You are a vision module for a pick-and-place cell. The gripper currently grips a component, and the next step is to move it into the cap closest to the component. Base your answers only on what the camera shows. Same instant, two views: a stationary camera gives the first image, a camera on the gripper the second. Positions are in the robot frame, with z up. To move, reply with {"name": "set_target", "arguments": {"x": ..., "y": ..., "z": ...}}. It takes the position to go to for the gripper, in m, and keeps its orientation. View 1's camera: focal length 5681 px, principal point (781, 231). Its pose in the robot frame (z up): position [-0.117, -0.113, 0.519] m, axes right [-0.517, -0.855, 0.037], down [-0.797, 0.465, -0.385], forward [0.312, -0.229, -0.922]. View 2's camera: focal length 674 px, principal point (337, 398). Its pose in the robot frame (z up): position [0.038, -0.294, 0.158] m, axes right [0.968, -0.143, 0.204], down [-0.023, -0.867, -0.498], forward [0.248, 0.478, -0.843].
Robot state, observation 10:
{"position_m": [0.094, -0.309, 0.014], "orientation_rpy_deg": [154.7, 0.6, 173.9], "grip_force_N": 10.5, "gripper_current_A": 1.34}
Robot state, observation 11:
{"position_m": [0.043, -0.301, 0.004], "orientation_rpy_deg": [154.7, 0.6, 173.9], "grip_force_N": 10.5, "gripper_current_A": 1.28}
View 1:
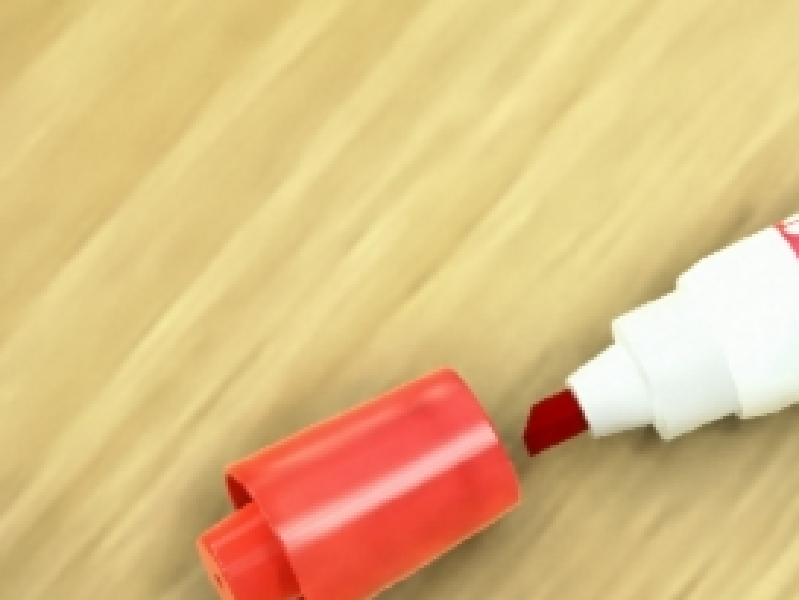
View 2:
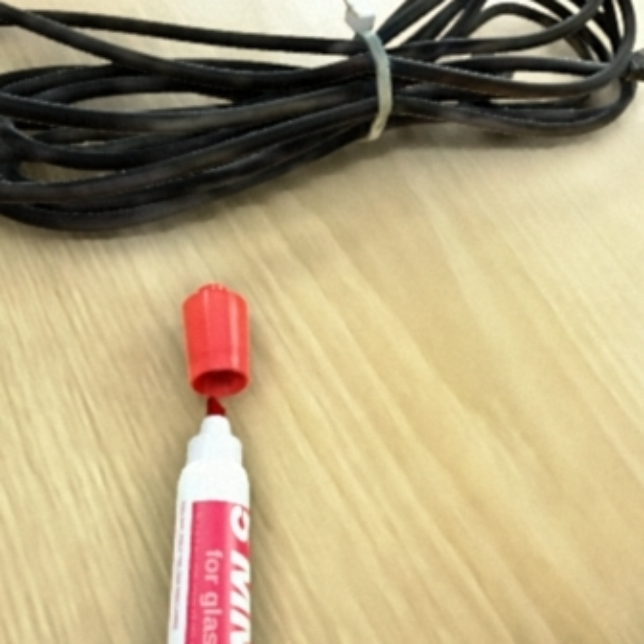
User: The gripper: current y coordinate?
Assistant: -0.301 m
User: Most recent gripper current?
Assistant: 1.28 A
